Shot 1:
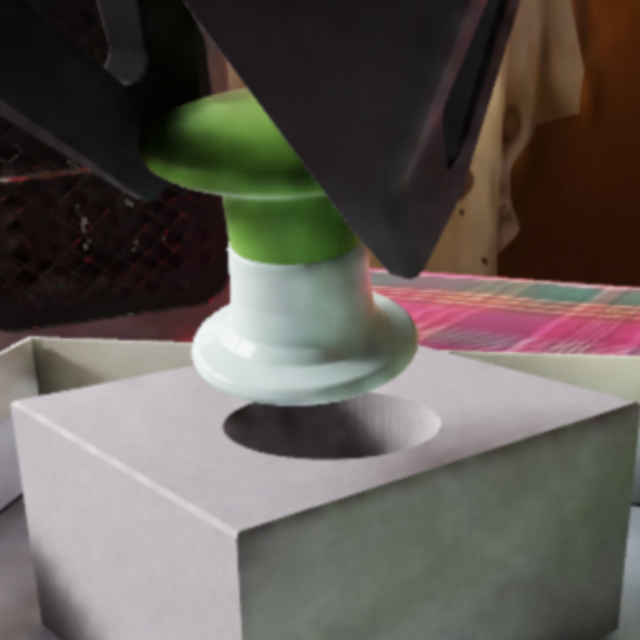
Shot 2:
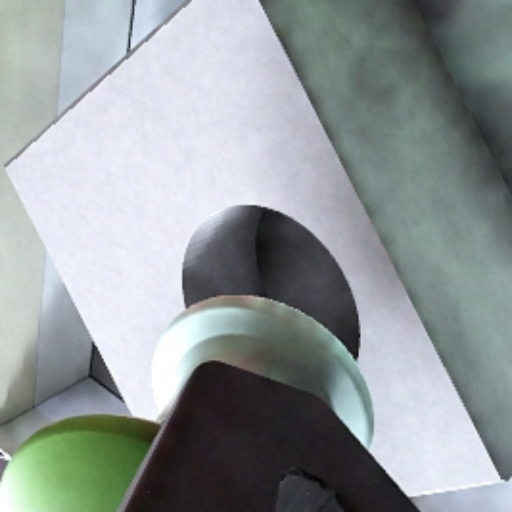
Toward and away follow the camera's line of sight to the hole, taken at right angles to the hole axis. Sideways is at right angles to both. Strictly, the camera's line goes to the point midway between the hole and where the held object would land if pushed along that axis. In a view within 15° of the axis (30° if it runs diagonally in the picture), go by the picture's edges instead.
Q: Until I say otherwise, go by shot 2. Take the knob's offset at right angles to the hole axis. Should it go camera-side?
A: No.
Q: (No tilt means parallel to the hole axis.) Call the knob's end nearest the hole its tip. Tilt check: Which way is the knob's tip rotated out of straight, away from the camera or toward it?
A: The tip is rotated 8° away from the camera.
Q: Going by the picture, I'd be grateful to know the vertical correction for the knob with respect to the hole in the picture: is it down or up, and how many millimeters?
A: Up, 9.7 mm
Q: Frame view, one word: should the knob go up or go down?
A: up
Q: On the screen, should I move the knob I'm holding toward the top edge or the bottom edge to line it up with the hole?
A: top
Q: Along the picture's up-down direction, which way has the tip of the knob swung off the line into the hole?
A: Upward
